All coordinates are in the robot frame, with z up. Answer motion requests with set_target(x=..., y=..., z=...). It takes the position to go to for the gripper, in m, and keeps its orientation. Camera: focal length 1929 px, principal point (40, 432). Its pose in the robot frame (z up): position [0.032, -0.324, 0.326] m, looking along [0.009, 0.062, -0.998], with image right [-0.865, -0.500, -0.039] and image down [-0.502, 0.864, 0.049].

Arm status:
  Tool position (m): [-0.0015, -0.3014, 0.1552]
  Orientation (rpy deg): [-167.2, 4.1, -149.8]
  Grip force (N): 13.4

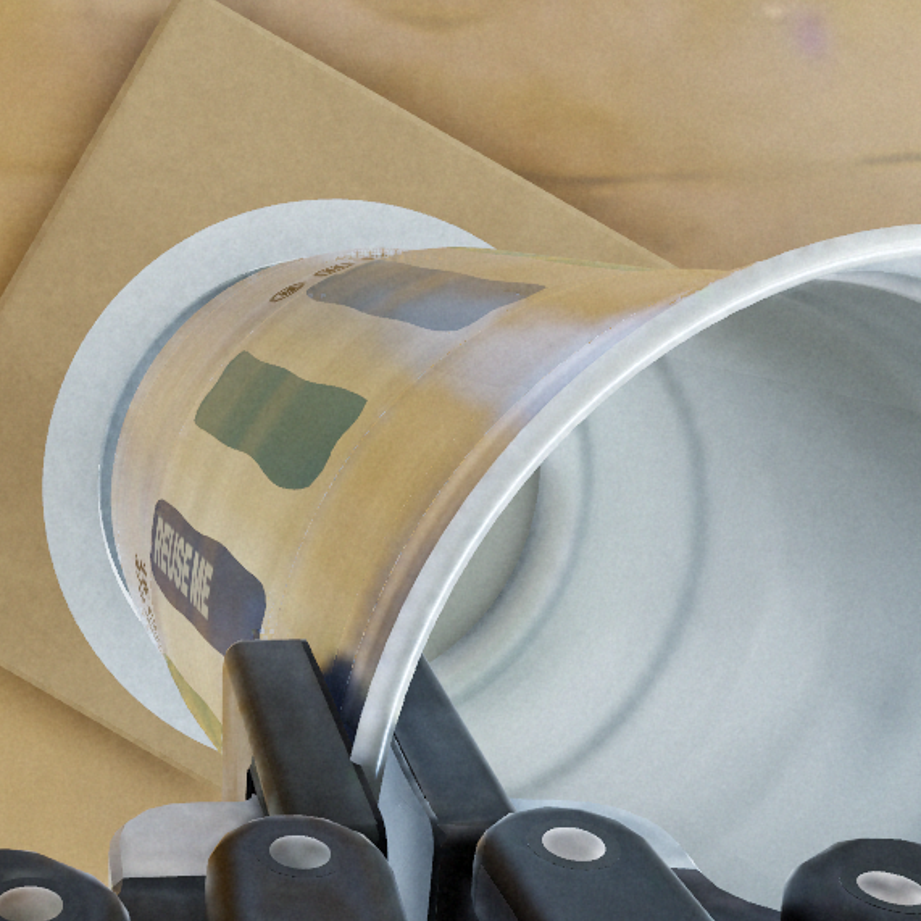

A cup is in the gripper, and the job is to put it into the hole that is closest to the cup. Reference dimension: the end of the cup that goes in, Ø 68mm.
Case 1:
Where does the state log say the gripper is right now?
[-0.0015, -0.3014, 0.1552]

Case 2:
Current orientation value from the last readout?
[-167.2, 4.1, -149.8]
